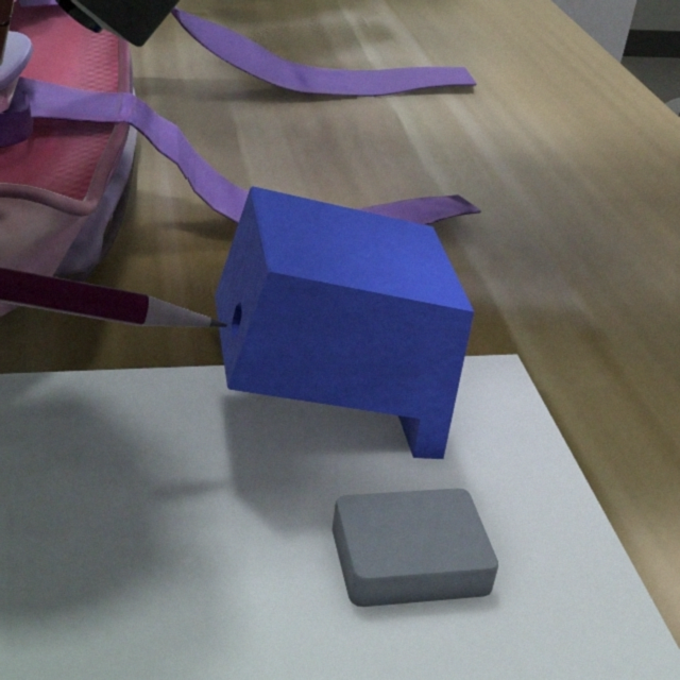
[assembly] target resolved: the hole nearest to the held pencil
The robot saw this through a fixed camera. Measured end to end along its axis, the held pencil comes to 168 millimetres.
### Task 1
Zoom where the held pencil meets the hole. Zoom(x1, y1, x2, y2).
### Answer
zoom(120, 260, 270, 410)
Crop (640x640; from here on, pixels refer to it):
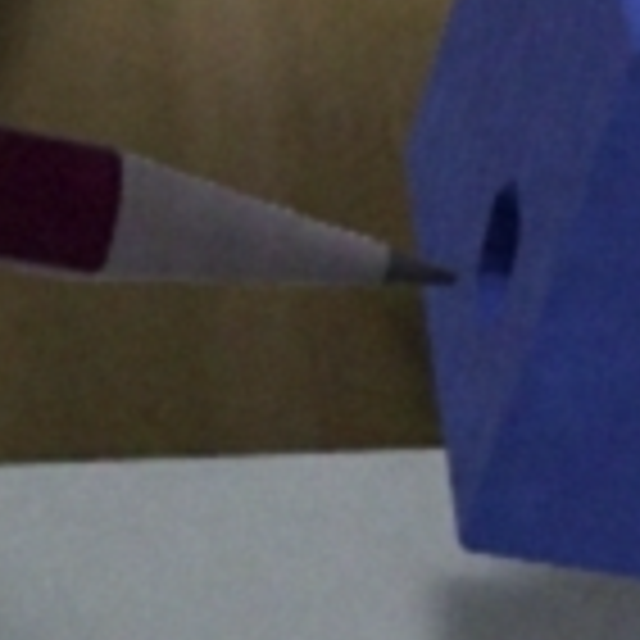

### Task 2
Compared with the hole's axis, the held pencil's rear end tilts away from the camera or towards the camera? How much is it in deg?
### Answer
1 deg towards

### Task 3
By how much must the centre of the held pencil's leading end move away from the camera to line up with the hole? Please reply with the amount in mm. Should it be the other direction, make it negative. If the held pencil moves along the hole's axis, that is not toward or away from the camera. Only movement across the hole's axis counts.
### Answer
1.2

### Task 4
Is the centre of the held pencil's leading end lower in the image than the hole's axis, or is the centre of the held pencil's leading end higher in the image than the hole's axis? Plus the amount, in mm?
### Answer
1.9 mm lower
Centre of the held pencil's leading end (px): [455, 278]
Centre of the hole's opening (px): [498, 253]
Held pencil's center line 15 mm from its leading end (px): [208, 234]
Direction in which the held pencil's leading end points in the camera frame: [0.92, 0.17, 0.36]
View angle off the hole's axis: 76 deg
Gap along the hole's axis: 2.6 mm
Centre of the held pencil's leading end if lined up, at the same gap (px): [456, 246]
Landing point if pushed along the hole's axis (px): [497, 286]
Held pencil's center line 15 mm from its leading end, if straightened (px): [207, 235]
